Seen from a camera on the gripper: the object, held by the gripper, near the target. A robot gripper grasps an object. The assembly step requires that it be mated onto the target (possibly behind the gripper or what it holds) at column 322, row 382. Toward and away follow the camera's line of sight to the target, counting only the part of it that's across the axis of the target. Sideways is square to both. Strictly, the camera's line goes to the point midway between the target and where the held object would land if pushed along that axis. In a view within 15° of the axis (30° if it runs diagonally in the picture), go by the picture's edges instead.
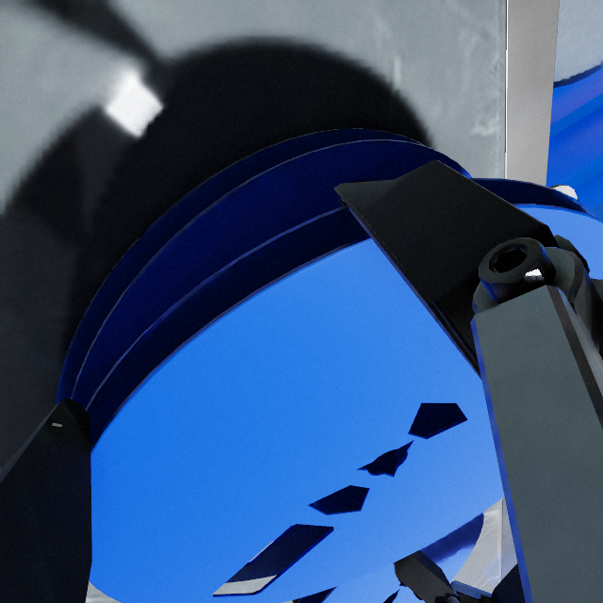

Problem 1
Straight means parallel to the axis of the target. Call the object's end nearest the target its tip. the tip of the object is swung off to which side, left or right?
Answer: right

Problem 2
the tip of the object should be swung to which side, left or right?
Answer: left

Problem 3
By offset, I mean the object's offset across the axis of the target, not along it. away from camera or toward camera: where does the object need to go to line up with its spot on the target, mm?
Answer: away from camera, 8.4 mm
